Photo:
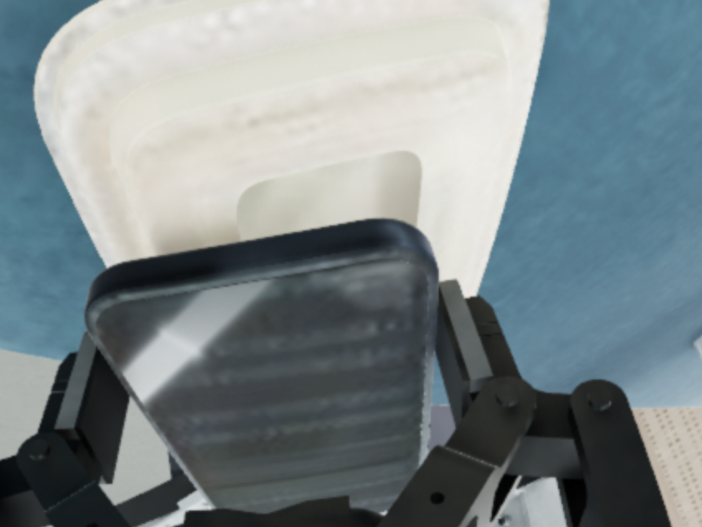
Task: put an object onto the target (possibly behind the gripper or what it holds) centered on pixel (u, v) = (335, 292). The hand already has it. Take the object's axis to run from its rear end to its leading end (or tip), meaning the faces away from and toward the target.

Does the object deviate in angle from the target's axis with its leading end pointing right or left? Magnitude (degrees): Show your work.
Leading end at (296, 414)
10 mm back along its center line: (298, 442)
If it were straight, that would be at (302, 443)
The difference has a component of 3.6 px left
At about 3.16 px/mm, that's 3.6 / 3.16 = 1.1 mm
Its rear end leans asin(1.1 / 10) = 6° that way, so its leading end points right
So: right, 6°
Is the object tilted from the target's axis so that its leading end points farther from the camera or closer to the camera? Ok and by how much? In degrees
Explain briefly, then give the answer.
If it were straight, the object would be seen about 70° from end-on
It's seen about 62° from end-on
Its rear end leans 70 - 62 = 8° closer to the camera, so its leading end points farther from the camera
So: farther, 8°
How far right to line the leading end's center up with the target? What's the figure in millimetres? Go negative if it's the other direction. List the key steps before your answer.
Leading end at (296, 414), target at (335, 292)
Gap along the axis ≈ 23.9 mm
Pushed straight on, it lands at (281, 351)
Its miss has a component of 66.2 px left
Scale that way ≈ 3.11 px/mm
Offset = 66.2 / 3.11 = 21.3 mm
So: 21.3
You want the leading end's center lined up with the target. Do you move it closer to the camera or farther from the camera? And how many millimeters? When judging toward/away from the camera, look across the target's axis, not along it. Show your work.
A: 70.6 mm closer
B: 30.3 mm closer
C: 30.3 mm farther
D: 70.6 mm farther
Leading end at (296, 414), target at (335, 292)
Gap along the axis ≈ 23.9 mm
Pushed straight on, it lands at (281, 351)
Its miss has a component of 43.6 px farther from the camera
Scale that way ≈ 1.44 px/mm
Offset = 43.6 / 1.44 = 30.3 mm
So: B
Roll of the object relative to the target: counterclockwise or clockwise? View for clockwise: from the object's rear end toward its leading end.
counterclockwise
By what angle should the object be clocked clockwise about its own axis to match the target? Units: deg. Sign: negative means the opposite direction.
3
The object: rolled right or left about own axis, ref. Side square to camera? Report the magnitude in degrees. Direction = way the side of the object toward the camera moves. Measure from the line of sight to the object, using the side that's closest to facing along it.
left, 5°
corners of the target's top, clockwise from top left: (119, 148), (513, 64), (441, 361), (230, 411)
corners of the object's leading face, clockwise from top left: (69, 261), (431, 203), (417, 486), (227, 511)
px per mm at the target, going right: 3.3
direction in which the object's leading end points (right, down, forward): [-0.02, -0.66, 0.75]
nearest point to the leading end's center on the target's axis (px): (355, 361)
